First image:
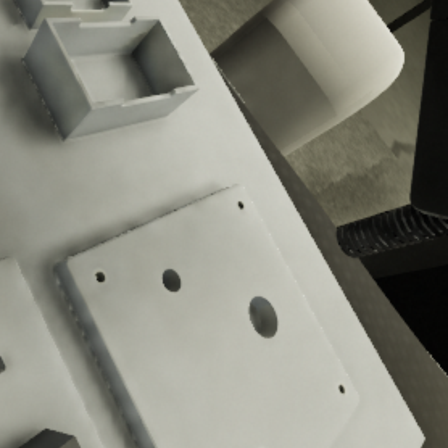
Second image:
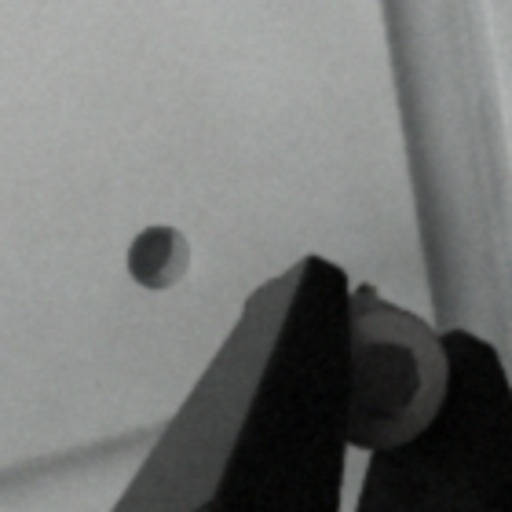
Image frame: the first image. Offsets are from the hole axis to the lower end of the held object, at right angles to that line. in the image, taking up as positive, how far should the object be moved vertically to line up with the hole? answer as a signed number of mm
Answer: +3.7 mm
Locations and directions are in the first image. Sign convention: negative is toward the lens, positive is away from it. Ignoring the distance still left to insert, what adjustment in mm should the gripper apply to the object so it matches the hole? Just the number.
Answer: -2.2
